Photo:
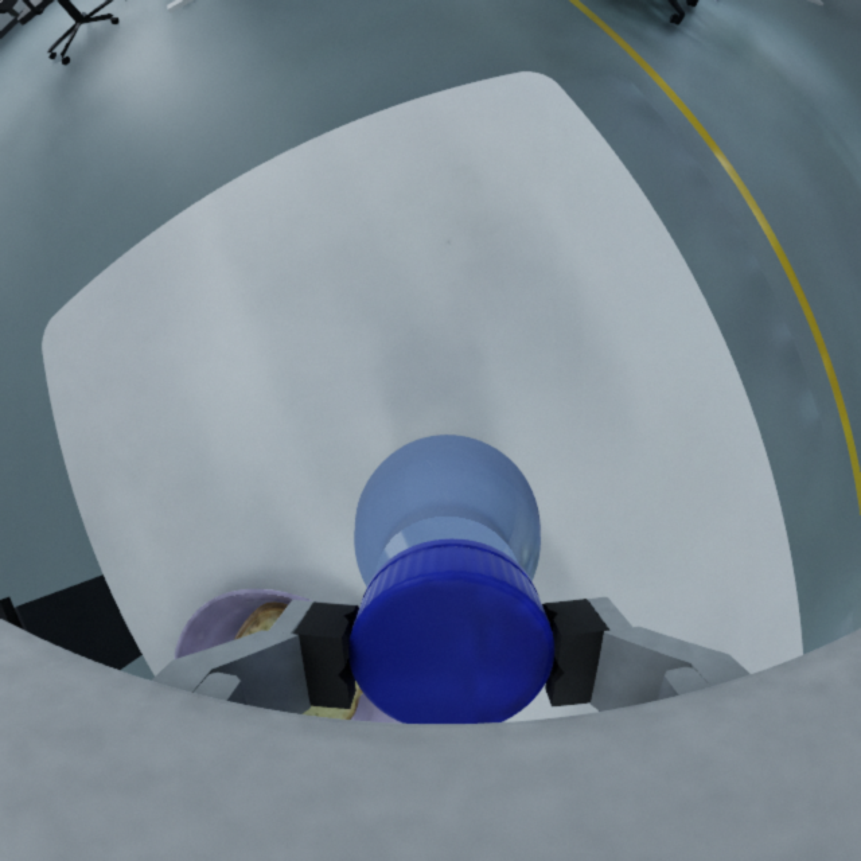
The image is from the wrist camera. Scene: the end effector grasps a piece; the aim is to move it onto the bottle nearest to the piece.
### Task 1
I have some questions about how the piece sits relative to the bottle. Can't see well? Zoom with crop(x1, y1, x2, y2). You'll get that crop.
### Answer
crop(300, 420, 620, 740)
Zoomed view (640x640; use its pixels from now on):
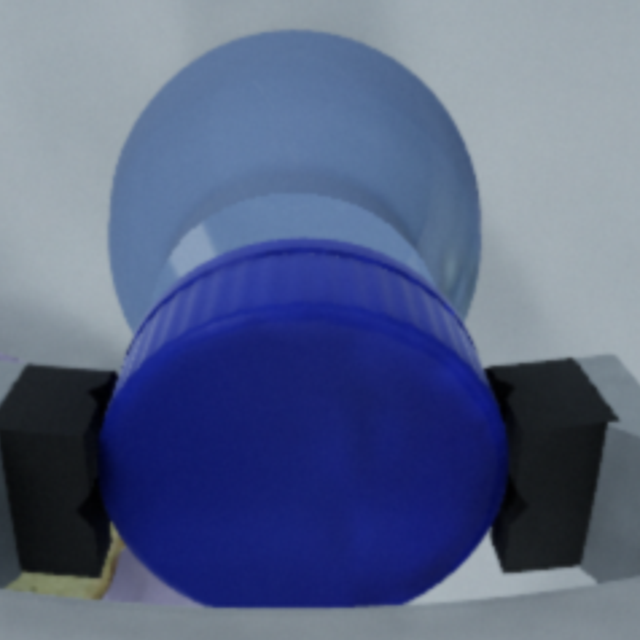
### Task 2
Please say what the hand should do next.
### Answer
Tilt the piece's tail end 5° towards the camera, pivoting on its leading end. Shift the piece 0.007 m towards the camera. Then guide it straight on.
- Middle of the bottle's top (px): [298, 334]
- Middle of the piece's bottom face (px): [301, 401]
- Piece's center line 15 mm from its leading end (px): [301, 474]
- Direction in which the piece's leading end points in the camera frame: [0.04, -0.06, 1.00]
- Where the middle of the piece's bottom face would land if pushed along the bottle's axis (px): [300, 386]
